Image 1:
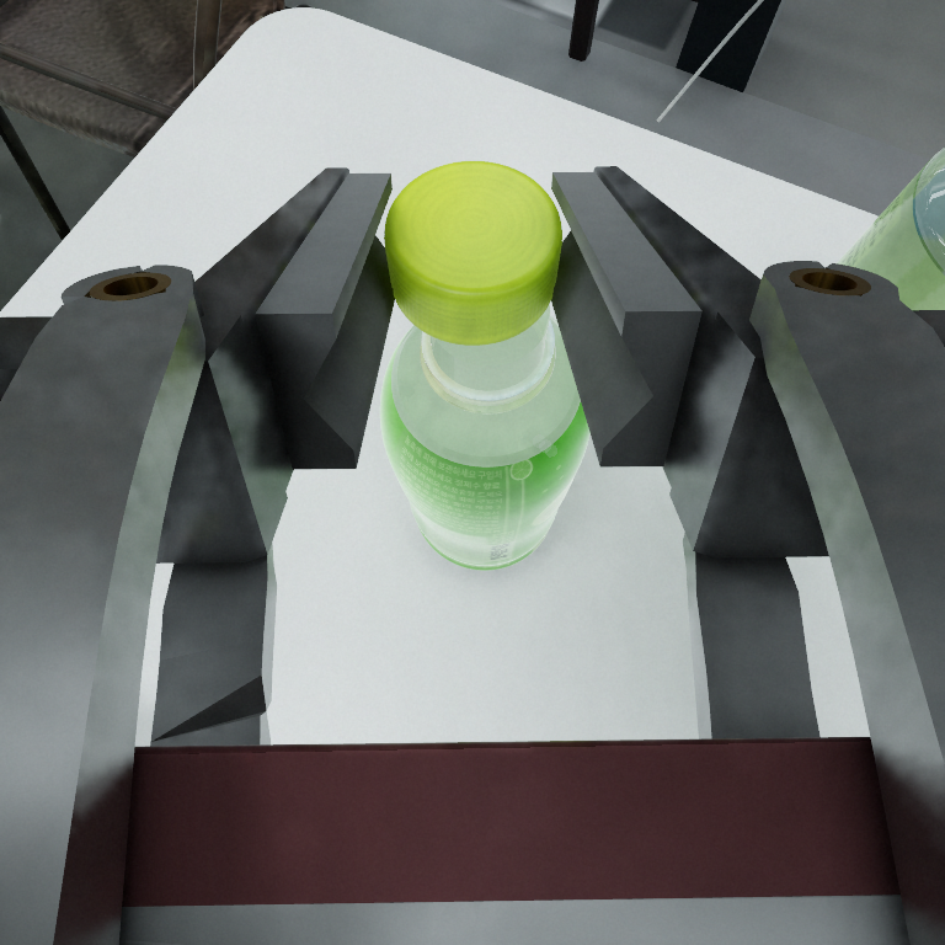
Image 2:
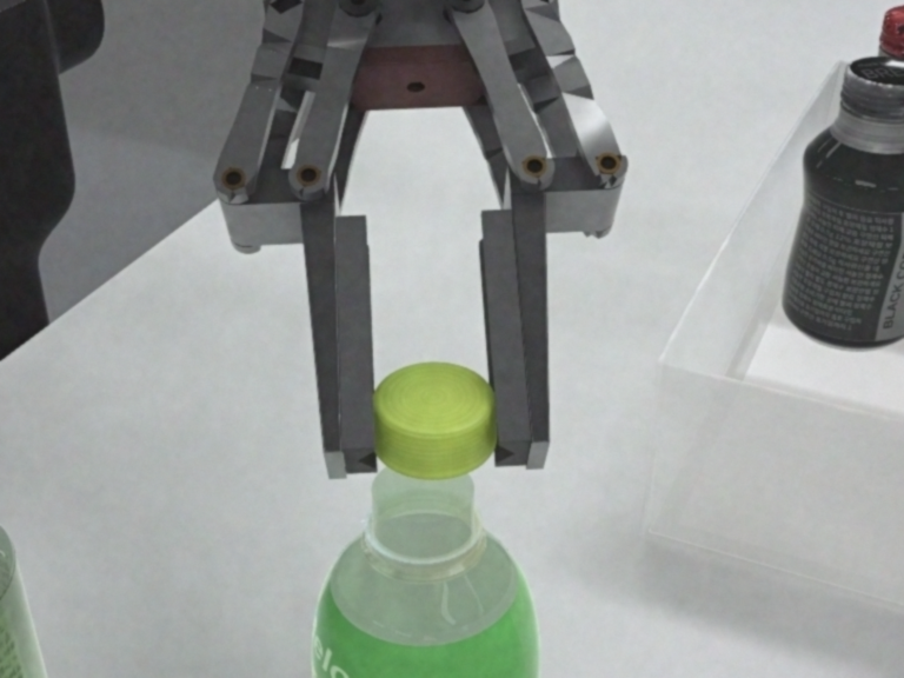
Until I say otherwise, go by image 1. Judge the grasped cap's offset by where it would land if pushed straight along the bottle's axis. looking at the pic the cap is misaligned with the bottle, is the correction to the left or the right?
to the right
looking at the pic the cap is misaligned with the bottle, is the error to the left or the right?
to the left
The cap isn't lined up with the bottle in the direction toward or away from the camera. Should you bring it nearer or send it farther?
Farther
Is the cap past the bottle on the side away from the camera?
No
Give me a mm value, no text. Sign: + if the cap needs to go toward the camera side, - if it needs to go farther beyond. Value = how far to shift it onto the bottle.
-1.7
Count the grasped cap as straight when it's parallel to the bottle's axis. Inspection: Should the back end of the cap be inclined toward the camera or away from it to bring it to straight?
The back end should be inclined 3.3° toward the camera.
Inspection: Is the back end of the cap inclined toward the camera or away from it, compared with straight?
The back end is inclined 3.3° away from the camera.
